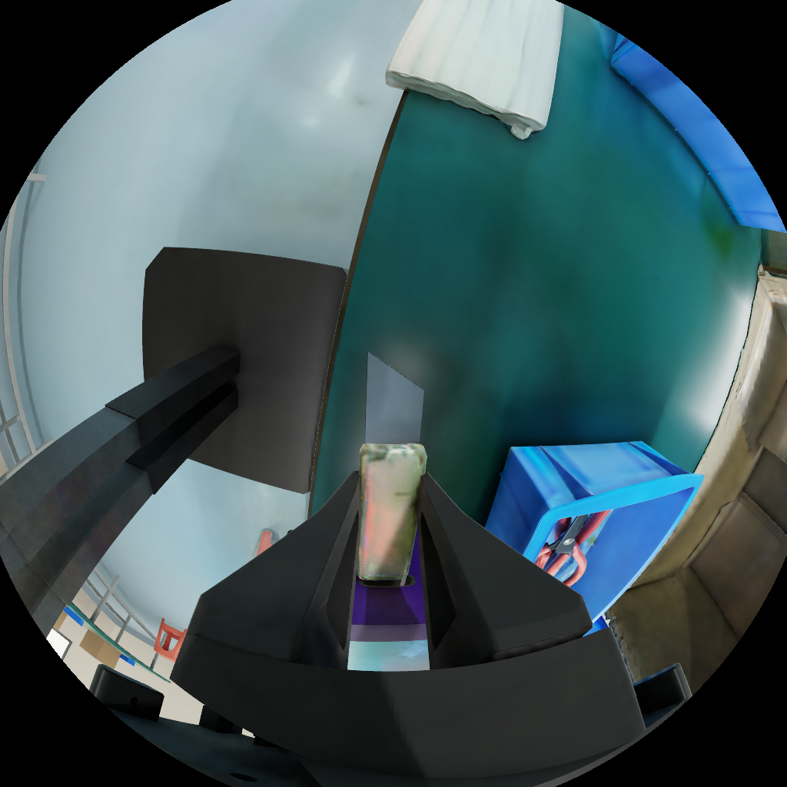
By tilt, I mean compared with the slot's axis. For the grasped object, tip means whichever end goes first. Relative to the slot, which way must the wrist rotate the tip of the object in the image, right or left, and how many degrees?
Left, 1.7 degrees

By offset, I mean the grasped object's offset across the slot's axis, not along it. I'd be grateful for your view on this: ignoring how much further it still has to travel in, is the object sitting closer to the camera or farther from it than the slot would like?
closer

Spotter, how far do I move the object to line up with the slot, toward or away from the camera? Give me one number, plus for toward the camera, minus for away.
-2 mm

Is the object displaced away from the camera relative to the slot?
No

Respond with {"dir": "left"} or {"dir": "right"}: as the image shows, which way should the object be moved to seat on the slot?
{"dir": "right"}

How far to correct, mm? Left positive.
-3 mm

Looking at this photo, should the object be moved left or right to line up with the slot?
It should be moved right.
